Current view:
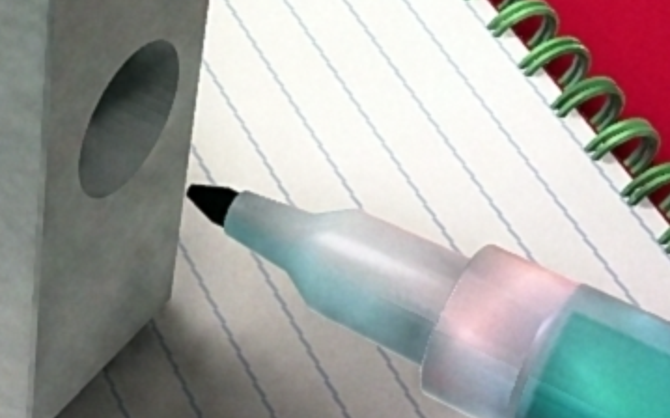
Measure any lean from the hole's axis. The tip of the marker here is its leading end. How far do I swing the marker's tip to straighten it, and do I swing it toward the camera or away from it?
2°, toward the camera

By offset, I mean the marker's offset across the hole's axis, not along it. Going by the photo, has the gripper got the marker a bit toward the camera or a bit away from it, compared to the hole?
A bit away from the camera, 7.1 mm.

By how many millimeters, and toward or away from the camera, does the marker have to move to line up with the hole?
7.1 mm toward the camera.

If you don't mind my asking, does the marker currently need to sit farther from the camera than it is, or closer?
closer

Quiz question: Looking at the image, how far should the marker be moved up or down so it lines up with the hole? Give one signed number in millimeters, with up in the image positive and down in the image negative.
+3.9 mm
